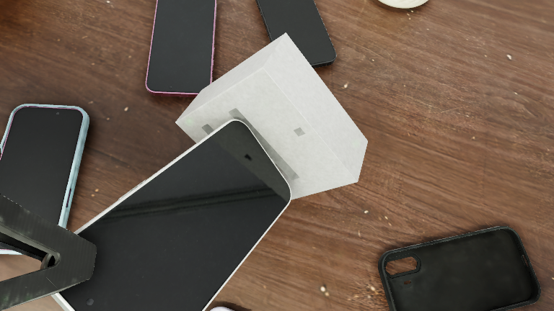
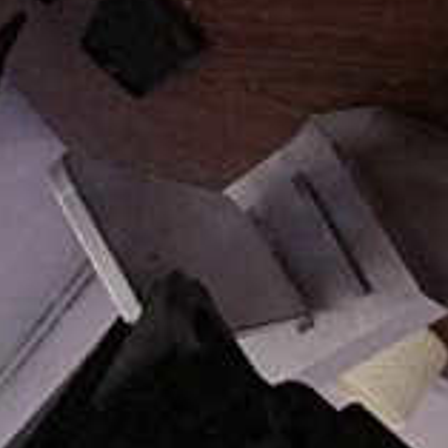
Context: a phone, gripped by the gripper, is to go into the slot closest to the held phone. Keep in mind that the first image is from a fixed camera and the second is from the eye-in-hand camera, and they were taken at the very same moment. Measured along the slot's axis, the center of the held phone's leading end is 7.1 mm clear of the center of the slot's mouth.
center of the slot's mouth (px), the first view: (265, 146)
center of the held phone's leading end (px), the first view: (265, 156)
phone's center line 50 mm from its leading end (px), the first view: (223, 197)
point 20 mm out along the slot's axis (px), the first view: (255, 165)
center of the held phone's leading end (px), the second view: (265, 256)
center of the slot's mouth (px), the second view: (276, 266)
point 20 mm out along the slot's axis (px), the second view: (256, 257)
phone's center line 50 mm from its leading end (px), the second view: (227, 254)
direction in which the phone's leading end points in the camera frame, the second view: [0.42, 0.16, 0.89]
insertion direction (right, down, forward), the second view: [0.55, 0.34, 0.76]
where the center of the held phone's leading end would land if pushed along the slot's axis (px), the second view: (272, 259)
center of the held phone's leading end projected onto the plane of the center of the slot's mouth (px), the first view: (269, 149)
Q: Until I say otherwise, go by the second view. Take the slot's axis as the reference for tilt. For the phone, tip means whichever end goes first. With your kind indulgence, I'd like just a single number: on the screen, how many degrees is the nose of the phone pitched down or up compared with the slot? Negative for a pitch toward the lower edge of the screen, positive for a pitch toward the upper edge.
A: +7°
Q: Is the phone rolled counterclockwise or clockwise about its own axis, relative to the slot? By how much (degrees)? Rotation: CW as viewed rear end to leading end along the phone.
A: counterclockwise, 4°
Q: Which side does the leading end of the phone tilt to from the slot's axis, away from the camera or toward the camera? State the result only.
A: away
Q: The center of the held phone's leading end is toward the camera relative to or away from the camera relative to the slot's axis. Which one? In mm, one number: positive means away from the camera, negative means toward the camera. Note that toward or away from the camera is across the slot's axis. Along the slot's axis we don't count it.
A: 3.3
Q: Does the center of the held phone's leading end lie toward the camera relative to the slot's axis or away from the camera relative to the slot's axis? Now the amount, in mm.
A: away, 3.3 mm
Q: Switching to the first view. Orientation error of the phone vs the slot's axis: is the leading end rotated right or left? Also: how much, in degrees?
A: right, 14°
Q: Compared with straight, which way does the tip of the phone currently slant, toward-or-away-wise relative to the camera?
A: Away from the camera
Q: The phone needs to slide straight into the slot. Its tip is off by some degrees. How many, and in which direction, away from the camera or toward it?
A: 6 degrees, away from the camera.
